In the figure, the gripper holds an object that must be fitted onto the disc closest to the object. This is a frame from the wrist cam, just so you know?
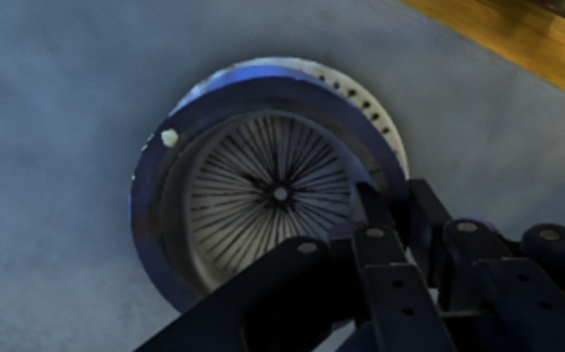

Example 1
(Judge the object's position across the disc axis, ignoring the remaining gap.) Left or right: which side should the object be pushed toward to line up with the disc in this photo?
right

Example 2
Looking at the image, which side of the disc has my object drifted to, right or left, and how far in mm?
Left, 2.9 mm
